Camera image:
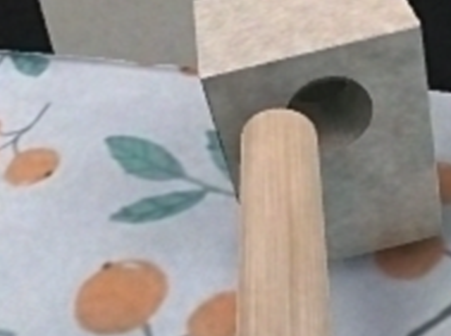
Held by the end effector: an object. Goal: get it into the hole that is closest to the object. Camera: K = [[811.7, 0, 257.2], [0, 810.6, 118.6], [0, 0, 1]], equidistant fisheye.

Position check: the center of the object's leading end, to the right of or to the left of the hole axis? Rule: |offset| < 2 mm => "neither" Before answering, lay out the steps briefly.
Leading end at (279, 136), hole at (329, 114)
Gap along the axis ≈ 16.4 mm
Pushed straight in, it lands at (270, 97)
Its miss has a component of 52.3 px to the left
Scale that way ≈ 4.09 px/mm
Offset = 52.3 / 4.09 = 12.8 mm
So: Left
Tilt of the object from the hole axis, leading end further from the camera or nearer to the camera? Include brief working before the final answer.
If it were straight, the object would be seen about 36° from end-on
It's seen about 40° from end-on
Its back end leans 40 - 36 = 4° further from the camera, so its leading end points nearer to the camera
So: Nearer
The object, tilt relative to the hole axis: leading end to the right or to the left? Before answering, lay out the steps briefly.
Leading end at (279, 136)
30 mm back along its center line: (281, 233)
If it were straight, that would be at (297, 223)
The difference has a component of 17.9 px to the left
At about 5.1 px/mm, that's 17.9 / 5.1 = 3.5 mm
Its back end leans asin(3.5 / 30) = 7° that way, so its leading end points to the right
So: Right
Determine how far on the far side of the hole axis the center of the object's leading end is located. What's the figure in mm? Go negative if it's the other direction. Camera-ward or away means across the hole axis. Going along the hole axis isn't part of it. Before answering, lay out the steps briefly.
Leading end at (279, 136), hole at (329, 114)
Gap along the axis ≈ 16.4 mm
Pushed straight in, it lands at (270, 97)
Its miss has a component of 31.5 px nearer to the camera
Scale that way ≈ 3.39 px/mm
Offset = 31.5 / 3.39 = 9.3 mm
So: -9.3
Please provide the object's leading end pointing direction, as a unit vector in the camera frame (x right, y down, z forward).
[0.00, -0.62, 0.79]
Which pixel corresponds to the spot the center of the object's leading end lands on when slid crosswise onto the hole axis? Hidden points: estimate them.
(341, 153)
